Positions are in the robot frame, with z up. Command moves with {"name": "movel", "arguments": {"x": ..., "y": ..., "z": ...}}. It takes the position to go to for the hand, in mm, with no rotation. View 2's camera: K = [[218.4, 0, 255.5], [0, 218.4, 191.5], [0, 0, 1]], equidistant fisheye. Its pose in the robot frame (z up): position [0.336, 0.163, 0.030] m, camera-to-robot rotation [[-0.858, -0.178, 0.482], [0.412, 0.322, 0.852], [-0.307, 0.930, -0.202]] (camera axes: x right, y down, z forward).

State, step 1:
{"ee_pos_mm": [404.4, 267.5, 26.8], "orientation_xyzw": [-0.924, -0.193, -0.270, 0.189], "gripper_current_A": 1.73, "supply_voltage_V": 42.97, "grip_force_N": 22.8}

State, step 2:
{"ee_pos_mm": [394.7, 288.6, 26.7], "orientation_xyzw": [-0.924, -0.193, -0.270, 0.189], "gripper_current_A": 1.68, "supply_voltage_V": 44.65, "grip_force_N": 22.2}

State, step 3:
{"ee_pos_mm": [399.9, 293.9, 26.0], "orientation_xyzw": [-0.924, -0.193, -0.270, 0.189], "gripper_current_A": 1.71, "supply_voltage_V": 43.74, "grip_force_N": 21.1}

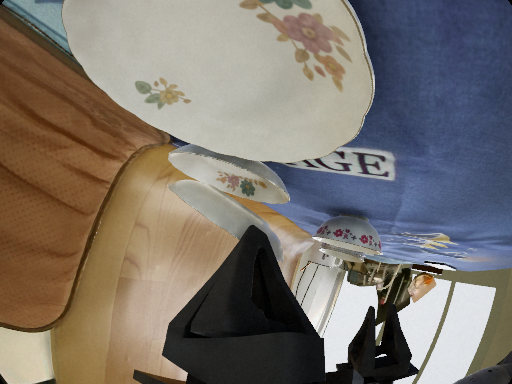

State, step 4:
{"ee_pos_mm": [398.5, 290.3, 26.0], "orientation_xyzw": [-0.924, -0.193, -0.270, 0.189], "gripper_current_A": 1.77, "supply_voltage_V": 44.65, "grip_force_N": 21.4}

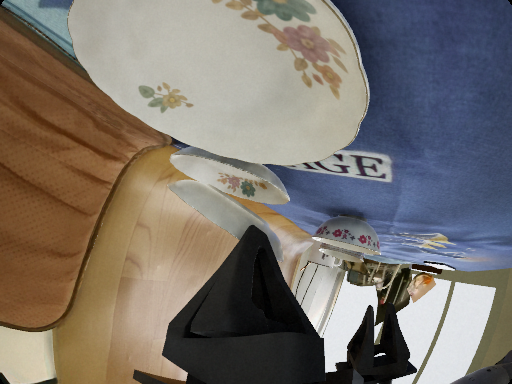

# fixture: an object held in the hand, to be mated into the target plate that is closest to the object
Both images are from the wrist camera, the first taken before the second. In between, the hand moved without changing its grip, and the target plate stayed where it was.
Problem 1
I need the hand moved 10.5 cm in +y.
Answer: {"name": "movel", "arguments": {"x": 398.5, "y": 395.3, "z": 26.0}}

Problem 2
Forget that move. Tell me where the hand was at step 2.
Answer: [394.7, 288.6, 26.7]
